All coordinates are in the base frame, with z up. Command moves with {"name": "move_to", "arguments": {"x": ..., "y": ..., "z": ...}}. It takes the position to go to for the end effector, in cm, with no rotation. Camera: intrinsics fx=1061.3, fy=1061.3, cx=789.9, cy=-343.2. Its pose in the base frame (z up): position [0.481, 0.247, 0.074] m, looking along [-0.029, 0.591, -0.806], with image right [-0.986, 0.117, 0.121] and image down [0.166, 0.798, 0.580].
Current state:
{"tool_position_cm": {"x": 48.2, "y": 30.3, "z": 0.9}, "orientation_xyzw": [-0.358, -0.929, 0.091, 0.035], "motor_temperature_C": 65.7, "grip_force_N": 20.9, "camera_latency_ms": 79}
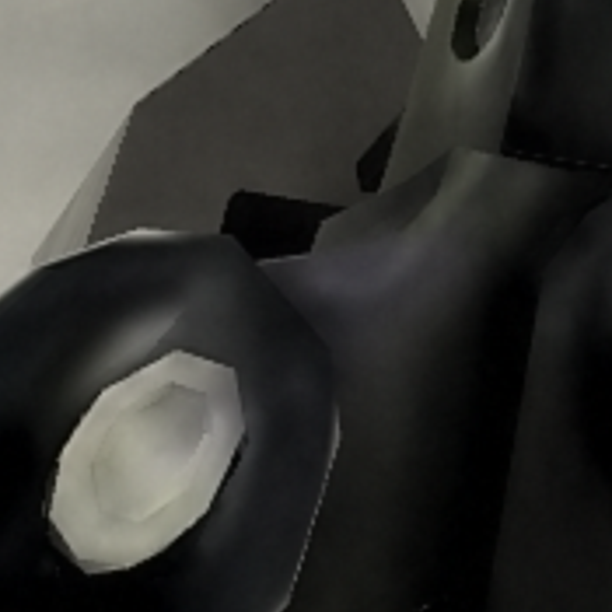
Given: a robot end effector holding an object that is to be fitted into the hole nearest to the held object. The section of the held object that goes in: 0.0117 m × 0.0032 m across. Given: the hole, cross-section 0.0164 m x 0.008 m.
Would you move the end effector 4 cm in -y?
{"name": "move_to", "arguments": {"x": 48.2, "y": 26.3, "z": 0.9}}
